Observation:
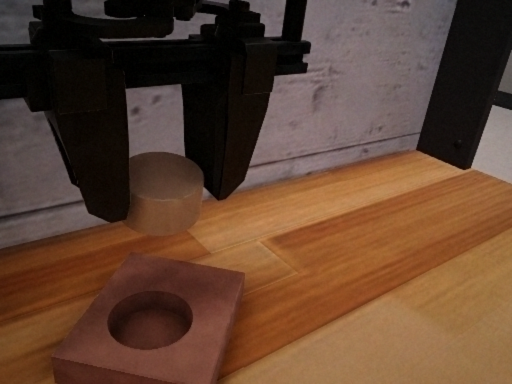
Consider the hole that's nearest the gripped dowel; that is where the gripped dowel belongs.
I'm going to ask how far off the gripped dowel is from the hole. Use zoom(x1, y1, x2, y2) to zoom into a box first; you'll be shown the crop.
zoom(30, 104, 310, 384)
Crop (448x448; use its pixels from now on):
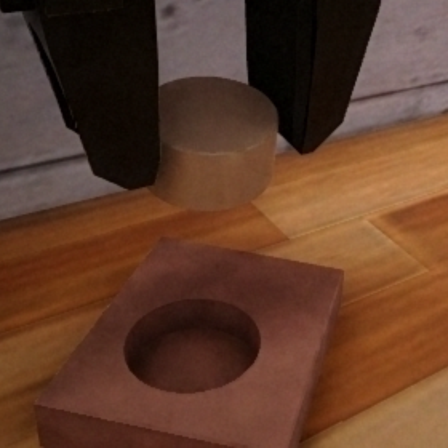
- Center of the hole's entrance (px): [193, 342]
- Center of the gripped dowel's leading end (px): [207, 168]
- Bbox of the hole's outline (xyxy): [123, 298, 260, 393]
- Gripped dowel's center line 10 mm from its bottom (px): [209, 129]
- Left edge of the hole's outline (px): [123, 346]
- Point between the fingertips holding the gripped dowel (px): [209, 148]
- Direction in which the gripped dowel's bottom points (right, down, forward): [-0.16, 0.80, 0.58]
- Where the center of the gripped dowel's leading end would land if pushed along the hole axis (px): [207, 292]

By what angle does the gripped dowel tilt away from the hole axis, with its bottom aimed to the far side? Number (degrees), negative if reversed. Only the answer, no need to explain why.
10

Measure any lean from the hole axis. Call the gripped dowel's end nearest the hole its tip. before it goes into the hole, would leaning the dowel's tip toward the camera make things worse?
no

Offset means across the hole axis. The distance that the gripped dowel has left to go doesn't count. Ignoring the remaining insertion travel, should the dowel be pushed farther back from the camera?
No.

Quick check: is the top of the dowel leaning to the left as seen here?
No.

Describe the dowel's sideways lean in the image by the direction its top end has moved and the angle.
Right, 2°
